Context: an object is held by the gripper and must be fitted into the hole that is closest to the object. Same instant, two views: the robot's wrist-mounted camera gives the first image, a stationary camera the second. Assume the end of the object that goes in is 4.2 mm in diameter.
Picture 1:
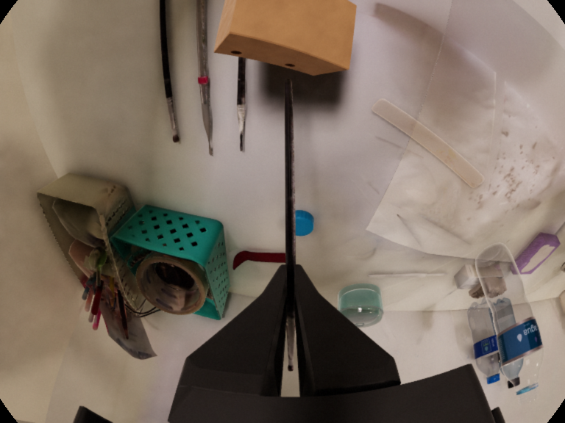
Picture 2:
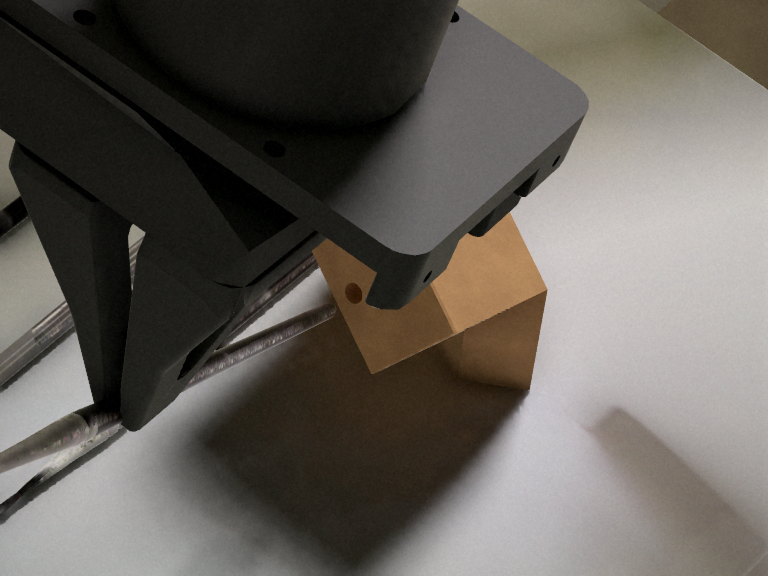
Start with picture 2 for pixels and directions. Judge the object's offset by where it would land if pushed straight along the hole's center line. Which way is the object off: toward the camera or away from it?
Away from the camera, 2 mm.

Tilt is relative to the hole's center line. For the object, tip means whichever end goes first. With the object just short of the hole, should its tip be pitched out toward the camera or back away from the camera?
Out toward the camera

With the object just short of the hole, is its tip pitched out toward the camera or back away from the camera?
Back away from the camera

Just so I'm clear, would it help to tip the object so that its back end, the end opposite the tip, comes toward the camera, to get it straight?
No

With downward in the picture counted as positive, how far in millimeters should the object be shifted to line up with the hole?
-1 mm

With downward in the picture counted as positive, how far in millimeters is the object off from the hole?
+1 mm

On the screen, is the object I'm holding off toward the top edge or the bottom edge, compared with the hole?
bottom
